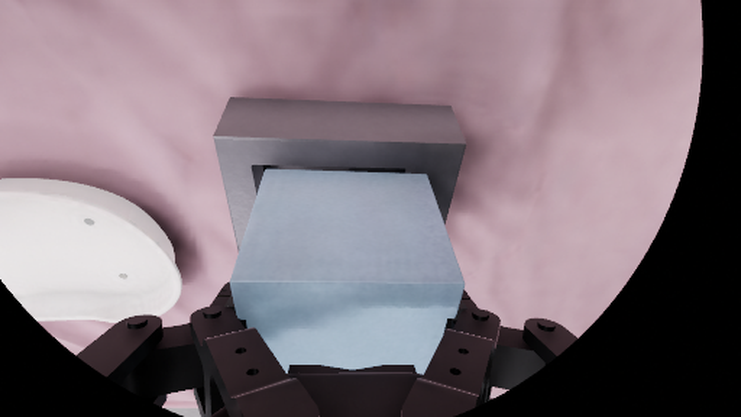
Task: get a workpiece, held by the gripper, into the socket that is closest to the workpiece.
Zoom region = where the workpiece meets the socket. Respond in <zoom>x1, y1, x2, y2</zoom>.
<zoom>140, 87, 470, 417</zoom>
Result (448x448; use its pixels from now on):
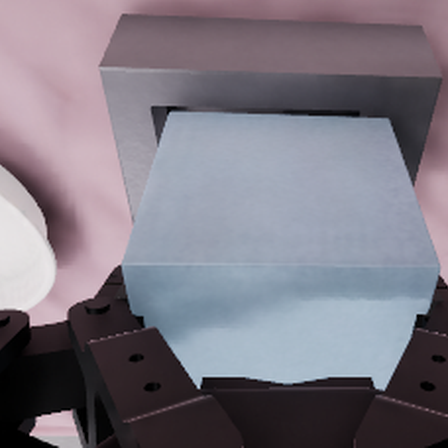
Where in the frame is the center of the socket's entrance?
[262, 189]
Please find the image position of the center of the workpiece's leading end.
[277, 201]
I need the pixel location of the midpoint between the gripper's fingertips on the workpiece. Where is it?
[278, 278]
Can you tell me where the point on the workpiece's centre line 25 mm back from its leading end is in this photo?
[277, 250]
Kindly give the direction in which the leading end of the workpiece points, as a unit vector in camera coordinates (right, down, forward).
[-0.06, -0.56, 0.83]
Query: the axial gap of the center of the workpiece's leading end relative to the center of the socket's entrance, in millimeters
6.3
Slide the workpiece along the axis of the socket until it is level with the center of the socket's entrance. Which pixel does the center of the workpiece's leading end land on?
[277, 189]
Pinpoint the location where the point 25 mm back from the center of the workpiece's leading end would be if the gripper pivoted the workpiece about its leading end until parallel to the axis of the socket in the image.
[277, 257]
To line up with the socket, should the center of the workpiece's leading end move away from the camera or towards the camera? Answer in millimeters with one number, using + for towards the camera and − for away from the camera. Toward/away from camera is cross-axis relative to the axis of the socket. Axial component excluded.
0.1
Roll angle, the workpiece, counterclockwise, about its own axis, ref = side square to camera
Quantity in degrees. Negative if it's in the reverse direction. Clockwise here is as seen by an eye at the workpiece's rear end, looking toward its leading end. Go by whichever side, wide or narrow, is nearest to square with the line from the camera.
-3
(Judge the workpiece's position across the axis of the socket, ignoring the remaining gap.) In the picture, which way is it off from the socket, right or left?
right
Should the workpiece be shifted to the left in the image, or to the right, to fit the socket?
It should be shifted to the left.
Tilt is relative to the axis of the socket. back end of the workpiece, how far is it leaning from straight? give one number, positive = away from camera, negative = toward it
-8°
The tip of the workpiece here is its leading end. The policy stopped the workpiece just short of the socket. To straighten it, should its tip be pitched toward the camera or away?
Its tip should be pitched toward the camera.
